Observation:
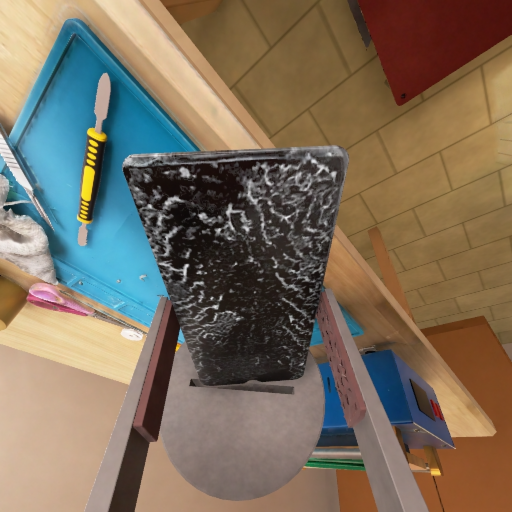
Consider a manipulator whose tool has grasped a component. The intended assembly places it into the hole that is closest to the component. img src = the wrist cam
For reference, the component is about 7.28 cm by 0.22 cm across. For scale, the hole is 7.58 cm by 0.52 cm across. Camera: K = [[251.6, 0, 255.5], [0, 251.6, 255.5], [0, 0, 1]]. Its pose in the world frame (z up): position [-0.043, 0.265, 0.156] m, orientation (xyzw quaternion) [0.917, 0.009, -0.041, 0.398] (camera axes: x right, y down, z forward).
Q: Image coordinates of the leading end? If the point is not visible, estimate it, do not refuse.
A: (252, 381)
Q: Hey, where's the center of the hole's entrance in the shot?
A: (241, 386)
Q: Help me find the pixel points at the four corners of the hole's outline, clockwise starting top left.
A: (190, 378), (294, 386), (294, 394), (189, 386)
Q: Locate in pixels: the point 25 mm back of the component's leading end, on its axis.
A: (251, 364)
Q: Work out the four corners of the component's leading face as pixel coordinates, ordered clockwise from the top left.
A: (207, 383), (297, 376), (297, 379), (207, 386)
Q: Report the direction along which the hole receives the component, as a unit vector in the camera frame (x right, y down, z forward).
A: [0.02, 0.68, 0.73]
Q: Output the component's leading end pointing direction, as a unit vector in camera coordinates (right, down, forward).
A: [0.02, 0.77, 0.64]
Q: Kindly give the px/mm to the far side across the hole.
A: 1.5
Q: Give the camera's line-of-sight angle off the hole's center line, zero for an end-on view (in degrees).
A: 16
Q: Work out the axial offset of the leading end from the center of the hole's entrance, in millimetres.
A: 0.9
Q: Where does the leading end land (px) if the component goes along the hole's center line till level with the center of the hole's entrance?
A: (252, 381)
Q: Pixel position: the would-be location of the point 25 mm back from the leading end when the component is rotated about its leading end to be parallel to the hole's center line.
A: (251, 369)
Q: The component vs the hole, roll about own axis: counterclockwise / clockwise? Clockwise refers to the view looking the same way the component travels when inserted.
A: Counterclockwise
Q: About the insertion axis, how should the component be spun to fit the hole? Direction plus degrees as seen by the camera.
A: CW 8°
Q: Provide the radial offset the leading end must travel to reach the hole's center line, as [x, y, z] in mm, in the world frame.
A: [-7.8, 0.0, 3.7]
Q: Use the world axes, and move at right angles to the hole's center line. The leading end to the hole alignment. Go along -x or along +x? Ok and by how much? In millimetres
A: 7.8 mm -x
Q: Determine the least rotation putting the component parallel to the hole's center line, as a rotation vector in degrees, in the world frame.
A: [7, 0, -1]
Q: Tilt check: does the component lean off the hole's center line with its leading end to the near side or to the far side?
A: Near side
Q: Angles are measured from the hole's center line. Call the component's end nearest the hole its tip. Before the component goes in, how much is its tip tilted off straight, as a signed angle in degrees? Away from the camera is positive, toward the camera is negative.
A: -7°
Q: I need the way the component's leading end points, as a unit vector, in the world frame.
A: [0.02, -0.99, 0.12]
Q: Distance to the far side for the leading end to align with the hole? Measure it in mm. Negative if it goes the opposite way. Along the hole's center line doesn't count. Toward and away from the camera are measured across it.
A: -1.6
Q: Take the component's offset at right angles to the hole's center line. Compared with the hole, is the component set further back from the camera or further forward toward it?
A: Further back
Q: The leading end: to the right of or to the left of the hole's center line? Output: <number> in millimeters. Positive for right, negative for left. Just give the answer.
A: 8.4
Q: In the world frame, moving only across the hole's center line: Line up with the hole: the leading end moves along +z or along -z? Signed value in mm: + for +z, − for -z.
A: 3.7
